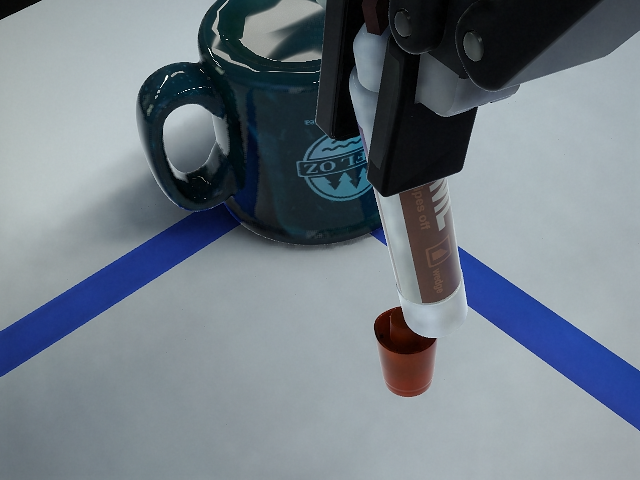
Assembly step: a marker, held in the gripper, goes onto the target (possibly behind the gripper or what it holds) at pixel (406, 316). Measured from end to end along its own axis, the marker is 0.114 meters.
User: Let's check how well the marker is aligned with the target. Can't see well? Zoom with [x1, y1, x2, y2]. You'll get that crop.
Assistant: [350, 220, 500, 370]
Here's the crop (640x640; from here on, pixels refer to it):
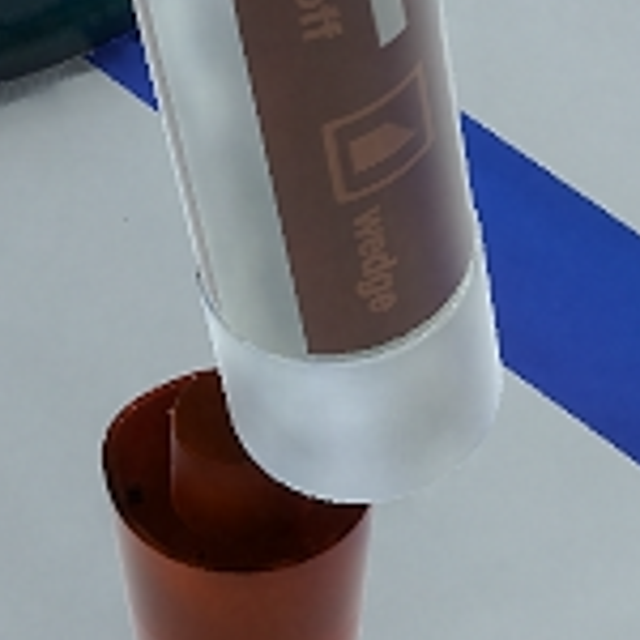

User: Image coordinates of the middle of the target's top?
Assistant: [239, 413]

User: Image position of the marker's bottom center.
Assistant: [364, 388]

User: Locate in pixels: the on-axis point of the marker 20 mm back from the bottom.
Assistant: [330, 213]

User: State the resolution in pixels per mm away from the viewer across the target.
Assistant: 11.5

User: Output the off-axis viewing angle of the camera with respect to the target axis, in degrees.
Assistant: 41

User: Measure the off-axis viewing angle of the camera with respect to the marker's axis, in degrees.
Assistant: 33

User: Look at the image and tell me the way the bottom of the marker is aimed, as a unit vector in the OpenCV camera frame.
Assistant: [0.20, 0.59, 0.78]

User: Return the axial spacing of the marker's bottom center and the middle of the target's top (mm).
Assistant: 5

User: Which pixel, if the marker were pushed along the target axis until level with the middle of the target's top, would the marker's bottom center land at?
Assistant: [364, 438]

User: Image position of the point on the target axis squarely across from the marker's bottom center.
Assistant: [238, 362]

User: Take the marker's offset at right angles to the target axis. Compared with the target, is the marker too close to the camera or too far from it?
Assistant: Too close

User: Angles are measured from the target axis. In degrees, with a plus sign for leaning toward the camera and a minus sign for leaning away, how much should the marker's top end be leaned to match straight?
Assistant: -8°

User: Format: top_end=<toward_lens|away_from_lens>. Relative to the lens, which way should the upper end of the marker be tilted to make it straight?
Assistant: top_end=away_from_lens

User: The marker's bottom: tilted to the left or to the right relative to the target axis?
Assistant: right
